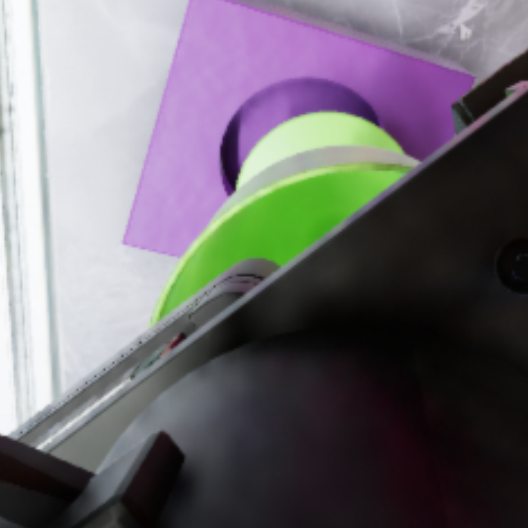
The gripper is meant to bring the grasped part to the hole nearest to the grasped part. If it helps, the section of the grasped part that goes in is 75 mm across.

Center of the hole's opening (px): x=305, y=160
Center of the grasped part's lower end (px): x=327, y=202
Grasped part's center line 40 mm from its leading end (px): x=332, y=225
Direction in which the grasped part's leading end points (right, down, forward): [-0.06, -0.11, 0.99]
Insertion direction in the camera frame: [-0.14, -0.29, 0.95]
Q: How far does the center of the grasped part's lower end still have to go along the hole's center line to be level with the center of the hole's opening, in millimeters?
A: Unclear at this size: about 26 to 60 mm. A closer look would settle it.
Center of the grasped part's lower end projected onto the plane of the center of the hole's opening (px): x=319, y=176
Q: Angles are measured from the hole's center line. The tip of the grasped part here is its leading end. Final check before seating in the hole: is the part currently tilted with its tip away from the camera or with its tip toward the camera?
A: It is tilted with its tip 11° away from the camera.
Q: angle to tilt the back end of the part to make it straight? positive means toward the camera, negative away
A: -11°
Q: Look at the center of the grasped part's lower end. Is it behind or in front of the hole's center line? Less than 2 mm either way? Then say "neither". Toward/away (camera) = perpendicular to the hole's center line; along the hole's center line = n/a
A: Behind
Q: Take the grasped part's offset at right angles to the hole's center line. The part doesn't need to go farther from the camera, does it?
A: No, it doesn't.
